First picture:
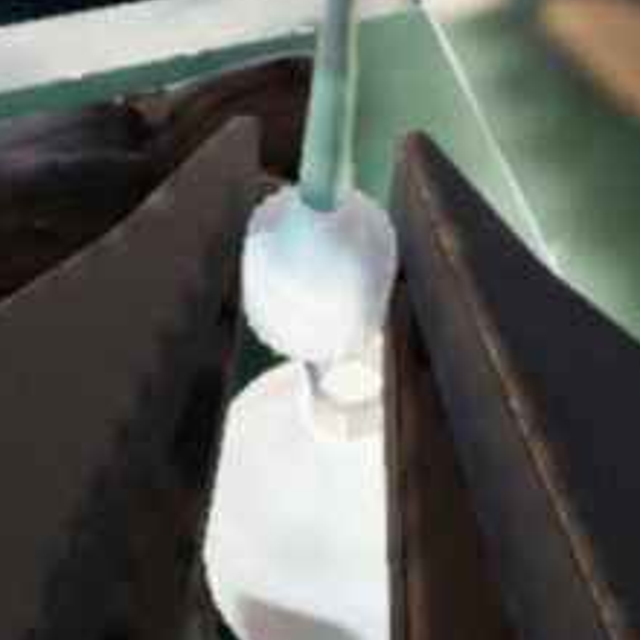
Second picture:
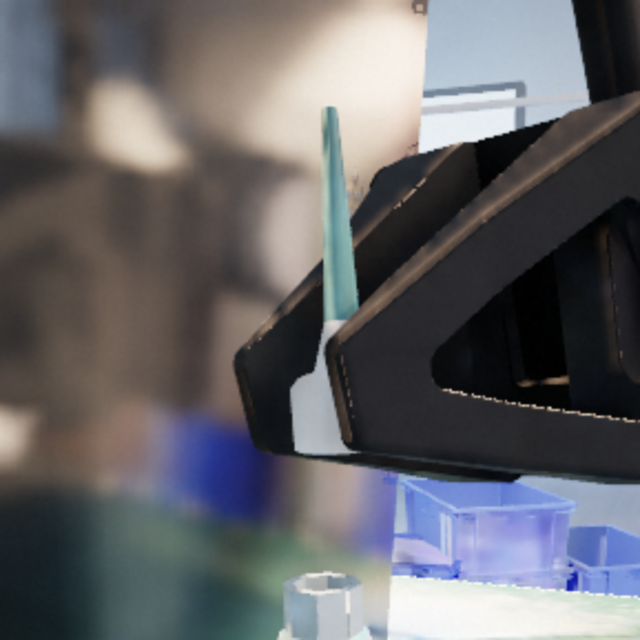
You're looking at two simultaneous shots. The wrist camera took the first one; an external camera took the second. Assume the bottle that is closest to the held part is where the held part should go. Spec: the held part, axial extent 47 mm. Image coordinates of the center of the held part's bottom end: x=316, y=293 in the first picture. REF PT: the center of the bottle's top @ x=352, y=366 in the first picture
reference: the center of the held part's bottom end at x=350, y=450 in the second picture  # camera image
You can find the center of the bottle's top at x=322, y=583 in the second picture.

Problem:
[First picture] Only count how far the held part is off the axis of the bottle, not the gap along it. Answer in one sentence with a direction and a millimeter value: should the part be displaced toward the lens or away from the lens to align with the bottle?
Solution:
It should be displaced 2 mm away from the lens.

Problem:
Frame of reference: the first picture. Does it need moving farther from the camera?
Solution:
Yes.

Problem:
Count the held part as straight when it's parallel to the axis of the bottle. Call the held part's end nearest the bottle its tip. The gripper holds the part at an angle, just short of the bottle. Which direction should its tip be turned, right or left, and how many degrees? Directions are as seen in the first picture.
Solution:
Right, 4 degrees

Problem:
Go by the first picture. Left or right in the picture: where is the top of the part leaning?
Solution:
Right
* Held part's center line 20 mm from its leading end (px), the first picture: x=325, y=180
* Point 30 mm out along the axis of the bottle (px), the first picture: x=355, y=225
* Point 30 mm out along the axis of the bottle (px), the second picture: x=317, y=386
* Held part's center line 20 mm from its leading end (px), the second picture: x=341, y=310
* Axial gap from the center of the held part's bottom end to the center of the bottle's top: 21 mm
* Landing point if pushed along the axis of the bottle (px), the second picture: x=352, y=584
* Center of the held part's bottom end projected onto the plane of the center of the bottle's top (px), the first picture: x=319, y=384
